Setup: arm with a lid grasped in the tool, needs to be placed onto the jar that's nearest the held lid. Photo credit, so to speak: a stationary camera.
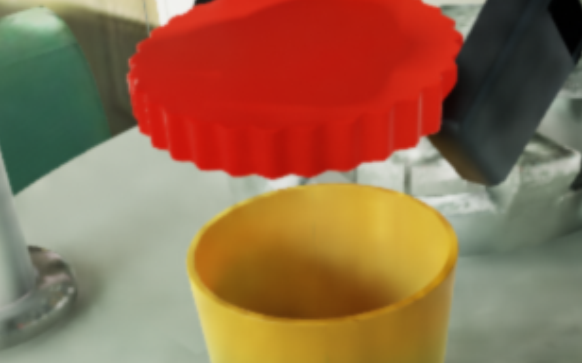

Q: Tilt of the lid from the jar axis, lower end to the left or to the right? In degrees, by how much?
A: 1° left

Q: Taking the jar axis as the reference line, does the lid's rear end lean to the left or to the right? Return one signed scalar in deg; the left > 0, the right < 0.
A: -1

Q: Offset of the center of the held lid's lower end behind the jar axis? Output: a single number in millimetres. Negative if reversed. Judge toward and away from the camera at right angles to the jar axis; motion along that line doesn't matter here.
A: 2.6

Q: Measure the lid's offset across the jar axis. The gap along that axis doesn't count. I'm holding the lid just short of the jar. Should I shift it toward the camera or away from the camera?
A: I should shift it toward the camera.

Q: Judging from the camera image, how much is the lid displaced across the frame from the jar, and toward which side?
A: 2.1 mm toward the left

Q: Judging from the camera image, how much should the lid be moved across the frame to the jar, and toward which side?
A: 2.1 mm toward the right

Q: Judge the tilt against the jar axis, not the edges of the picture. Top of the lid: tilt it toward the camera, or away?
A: Away

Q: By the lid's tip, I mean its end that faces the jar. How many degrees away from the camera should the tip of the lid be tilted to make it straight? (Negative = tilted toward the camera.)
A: -6°

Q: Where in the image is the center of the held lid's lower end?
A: (293, 92)

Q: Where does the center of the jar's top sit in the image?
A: (318, 244)

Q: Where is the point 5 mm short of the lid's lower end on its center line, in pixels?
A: (291, 62)

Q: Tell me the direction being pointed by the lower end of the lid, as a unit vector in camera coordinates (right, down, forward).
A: [0.13, 0.78, 0.62]

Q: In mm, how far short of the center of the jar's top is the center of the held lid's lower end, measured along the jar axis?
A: 26.2 mm

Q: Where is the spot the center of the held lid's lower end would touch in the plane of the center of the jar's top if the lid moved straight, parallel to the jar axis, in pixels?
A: (305, 237)

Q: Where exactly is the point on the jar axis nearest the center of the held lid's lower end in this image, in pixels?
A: (307, 97)
